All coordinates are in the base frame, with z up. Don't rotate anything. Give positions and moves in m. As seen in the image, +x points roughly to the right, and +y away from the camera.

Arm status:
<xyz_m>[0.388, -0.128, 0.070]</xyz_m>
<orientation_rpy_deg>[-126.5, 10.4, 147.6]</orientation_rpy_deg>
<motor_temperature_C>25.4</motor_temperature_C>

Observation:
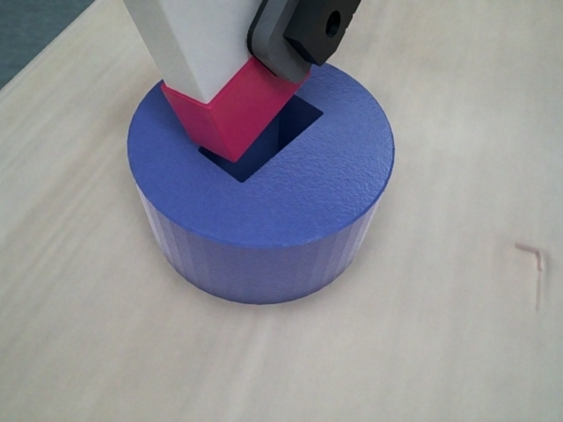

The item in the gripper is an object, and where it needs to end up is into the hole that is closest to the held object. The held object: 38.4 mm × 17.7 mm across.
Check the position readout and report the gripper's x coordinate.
0.388

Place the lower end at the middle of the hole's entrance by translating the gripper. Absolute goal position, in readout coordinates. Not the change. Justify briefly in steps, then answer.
Now at [0.388, -0.128, 0.070]
Move by [0.004, -0.002, -0.008]
x: 0.388 + 0.004 = 0.392
y: -0.128 - 0.002 = -0.130
z: 0.070 - 0.008 = 0.062
=> [0.392, -0.130, 0.062]
